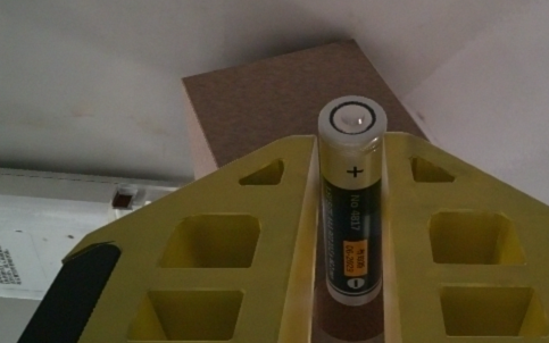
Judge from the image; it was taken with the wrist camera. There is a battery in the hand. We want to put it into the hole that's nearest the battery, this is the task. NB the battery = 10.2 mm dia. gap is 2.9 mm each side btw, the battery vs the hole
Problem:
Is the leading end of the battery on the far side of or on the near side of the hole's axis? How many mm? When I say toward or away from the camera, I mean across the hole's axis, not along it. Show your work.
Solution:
Leading end at [354, 283], hole at [353, 303]
Gap along the axis ≈ 3.4 mm
Pushed straight in, it lands at [353, 294]
Its miss has a component of 8.9 px to the far side
Scale that way ≈ 4.52 px/mm
Offset = 8.9 / 4.52 = 2.0 mm
Final answer: Far side, 2.0 mm

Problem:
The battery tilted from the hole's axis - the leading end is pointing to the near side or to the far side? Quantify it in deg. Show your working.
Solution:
Leading end at [354, 283]
30 mm back along its center line: [353, 177]
If it were straight, that would be at [358, 168]
The difference has a component of 9.4 px to the near side
At about 4.45 px/mm, that's 9.4 / 4.45 = 2.1 mm
Its back end leans asin(2.1 / 30) = 4° that way, so its leading end points to the far side
Final answer: Far side, 4 degrees

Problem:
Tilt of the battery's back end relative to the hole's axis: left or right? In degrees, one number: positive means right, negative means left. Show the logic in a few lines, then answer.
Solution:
Leading end at [354, 283]
30 mm back along its center line: [353, 177]
If it were straight, that would be at [358, 168]
The difference has a component of 4.9 px left
At about 6.22 px/mm, that's 4.9 / 6.22 = 0.8 mm
Its back end leans asin(0.8 / 30) = 2° that way, so its leading end points right
Final answer: -2
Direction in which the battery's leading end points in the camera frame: [-0.01, 0.75, 0.66]
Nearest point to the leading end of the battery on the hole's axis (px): [354, 292]
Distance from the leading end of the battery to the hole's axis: 2.0 mm
